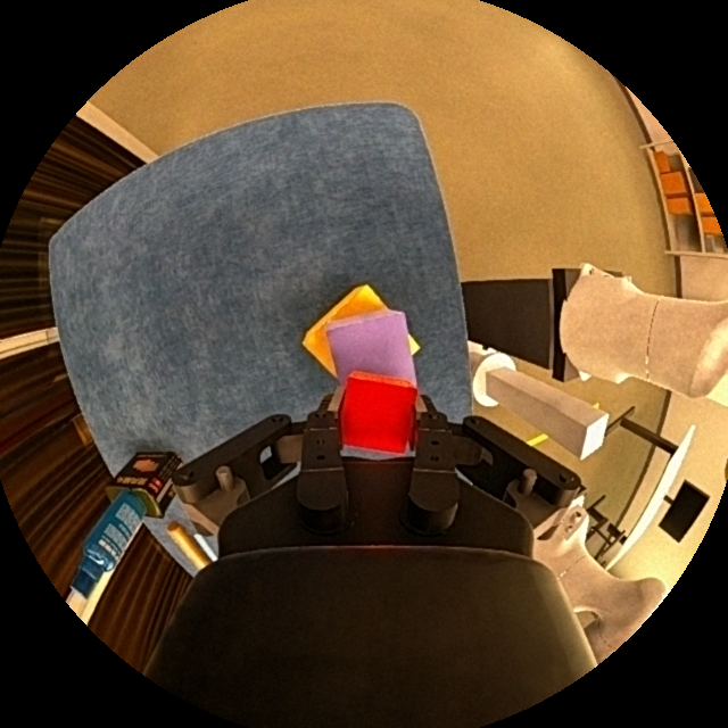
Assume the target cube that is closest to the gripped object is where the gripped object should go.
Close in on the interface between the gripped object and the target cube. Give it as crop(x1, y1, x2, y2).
crop(230, 310, 460, 540)
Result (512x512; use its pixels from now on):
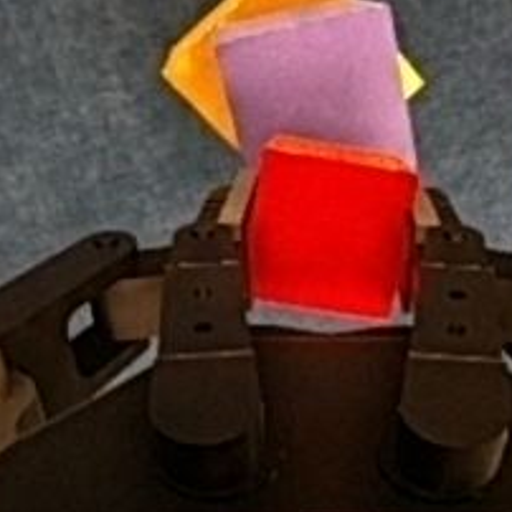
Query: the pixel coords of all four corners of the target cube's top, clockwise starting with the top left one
(212, 44), (390, 3), (418, 168), (255, 212)
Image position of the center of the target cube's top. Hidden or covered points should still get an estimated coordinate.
(321, 109)
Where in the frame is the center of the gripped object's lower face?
(328, 206)
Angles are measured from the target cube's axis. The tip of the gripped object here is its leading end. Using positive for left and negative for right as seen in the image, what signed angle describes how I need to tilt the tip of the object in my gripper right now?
11°
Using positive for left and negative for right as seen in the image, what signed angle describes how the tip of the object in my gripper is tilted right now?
-11°
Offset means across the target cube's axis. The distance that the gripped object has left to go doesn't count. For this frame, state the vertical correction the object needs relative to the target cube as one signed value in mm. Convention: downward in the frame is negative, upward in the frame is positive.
+25.3 mm
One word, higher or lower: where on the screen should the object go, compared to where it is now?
higher
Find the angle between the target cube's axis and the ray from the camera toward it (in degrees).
17°
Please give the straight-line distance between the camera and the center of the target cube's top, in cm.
16.5 cm
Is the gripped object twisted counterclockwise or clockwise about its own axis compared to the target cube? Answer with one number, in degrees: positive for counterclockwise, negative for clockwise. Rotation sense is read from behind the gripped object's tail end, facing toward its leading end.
-22
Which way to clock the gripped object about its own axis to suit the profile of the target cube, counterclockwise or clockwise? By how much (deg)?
counterclockwise, 22°
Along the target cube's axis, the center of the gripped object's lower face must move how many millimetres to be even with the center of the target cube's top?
9.9 mm
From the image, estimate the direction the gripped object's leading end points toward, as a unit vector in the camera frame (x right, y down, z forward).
[0.05, -0.05, 1.00]
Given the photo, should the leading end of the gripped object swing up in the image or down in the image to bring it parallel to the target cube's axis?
up
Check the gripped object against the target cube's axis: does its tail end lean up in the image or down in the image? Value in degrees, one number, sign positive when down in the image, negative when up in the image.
-11
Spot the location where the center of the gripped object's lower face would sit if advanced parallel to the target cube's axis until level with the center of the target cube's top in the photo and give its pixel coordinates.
(321, 193)
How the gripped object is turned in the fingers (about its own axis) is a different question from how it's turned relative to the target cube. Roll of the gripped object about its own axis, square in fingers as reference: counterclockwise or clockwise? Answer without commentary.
clockwise
